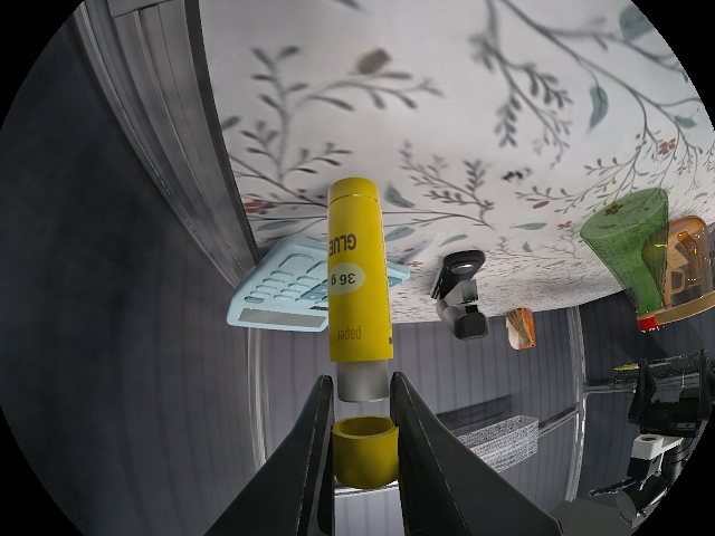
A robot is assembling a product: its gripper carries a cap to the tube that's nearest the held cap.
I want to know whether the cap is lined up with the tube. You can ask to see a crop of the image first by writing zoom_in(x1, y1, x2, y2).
zoom_in(300, 380, 440, 520)
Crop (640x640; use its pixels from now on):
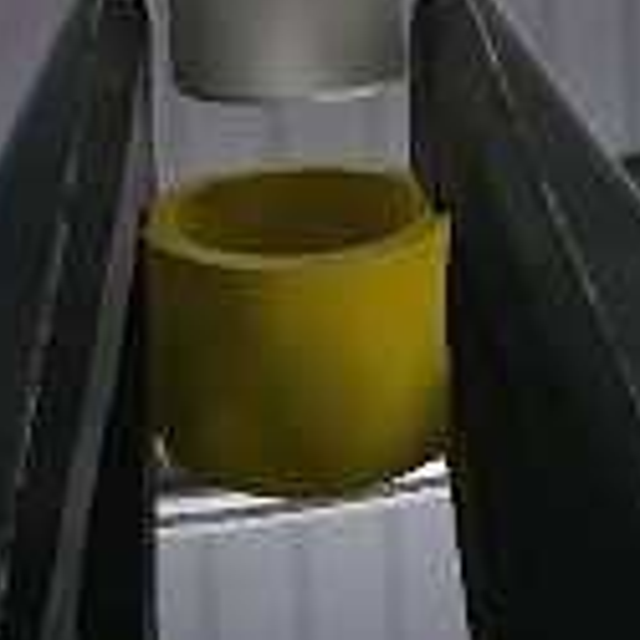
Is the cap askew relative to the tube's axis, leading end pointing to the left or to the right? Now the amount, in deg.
left, 0.7°
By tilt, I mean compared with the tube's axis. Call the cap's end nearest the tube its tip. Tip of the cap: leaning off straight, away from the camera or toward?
Toward
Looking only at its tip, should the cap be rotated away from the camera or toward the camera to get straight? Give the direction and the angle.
Away from the camera, 5.4°
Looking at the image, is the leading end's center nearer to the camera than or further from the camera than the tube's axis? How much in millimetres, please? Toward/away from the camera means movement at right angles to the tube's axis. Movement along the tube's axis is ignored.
Hard to tell from this view: somewhere between 10 mm nearer and 2 mm further. A closer look or another angle would help.
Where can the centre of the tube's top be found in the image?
(289, 87)
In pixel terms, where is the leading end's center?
(295, 208)
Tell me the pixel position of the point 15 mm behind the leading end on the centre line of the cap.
(305, 360)
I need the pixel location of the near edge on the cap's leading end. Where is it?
(298, 268)
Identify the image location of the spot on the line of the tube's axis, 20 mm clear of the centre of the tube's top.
(300, 302)
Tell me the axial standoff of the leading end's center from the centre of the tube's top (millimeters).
10 mm
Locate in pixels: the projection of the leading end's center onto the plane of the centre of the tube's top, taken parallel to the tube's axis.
(289, 93)
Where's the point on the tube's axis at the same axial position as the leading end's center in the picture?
(294, 200)
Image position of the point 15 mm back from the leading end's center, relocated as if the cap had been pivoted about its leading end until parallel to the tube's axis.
(303, 367)
